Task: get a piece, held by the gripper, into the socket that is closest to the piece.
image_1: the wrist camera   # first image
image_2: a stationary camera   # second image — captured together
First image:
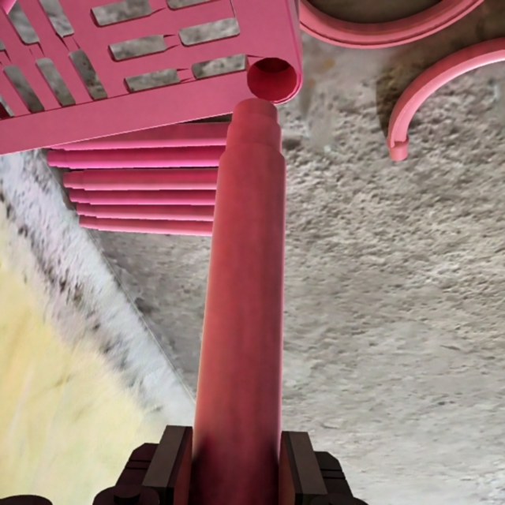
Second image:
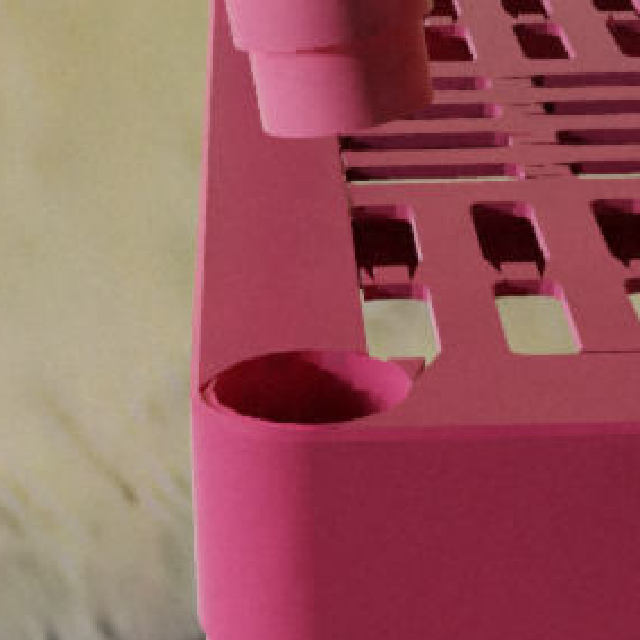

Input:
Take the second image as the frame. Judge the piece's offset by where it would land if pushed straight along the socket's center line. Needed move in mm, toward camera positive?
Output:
5.0 mm
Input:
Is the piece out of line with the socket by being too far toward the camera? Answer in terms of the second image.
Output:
No
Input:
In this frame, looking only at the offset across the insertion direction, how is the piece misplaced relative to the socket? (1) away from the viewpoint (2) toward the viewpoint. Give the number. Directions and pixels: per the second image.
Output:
1
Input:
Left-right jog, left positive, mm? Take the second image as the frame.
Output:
4.1 mm
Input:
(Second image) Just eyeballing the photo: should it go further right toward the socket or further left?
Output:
It should go further left.
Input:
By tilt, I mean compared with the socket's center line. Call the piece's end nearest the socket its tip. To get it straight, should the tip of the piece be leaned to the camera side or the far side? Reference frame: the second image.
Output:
Lean it 2° to the far side.
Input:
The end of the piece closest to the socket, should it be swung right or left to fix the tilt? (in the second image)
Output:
It should be swung left.
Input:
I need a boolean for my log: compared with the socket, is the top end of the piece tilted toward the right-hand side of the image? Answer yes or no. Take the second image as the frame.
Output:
no
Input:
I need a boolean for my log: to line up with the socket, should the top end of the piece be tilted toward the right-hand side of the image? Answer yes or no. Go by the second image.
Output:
yes
